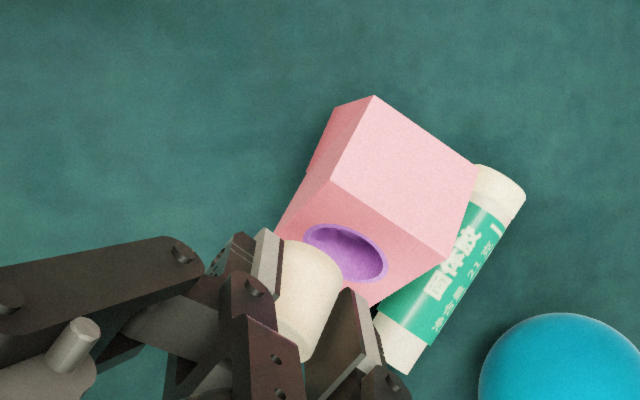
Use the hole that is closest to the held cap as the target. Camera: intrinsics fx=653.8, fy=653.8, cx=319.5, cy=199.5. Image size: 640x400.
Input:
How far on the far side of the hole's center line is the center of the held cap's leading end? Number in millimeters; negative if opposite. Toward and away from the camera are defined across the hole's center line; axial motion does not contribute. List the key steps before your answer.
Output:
Leading end at (304, 268), hole at (344, 254)
Gap along the axis ≈ 14.1 mm
Pushed straight in, it lands at (321, 233)
Its miss has a component of 8.7 px towards the camera
Scale that way ≈ 1.72 px/mm
Offset = 8.7 / 1.72 = 5.1 mm
Answer: -5.1
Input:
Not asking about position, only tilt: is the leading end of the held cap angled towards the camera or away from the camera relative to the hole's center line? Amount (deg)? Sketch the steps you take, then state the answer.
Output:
If it were straight, the held cap would be seen about 60° from end-on
It's seen about 57° from end-on
Its rear end leans 60 - 57 = 3° towards the camera, so its leading end points away from the camera
Answer: 3° away
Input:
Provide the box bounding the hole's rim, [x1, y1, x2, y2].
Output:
[307, 227, 382, 279]
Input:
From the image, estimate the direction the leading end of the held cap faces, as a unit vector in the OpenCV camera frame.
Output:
[0.36, -0.69, 0.63]
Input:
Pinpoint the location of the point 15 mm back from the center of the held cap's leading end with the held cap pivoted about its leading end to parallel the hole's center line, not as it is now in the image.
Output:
(284, 308)
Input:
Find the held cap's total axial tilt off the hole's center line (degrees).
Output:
3
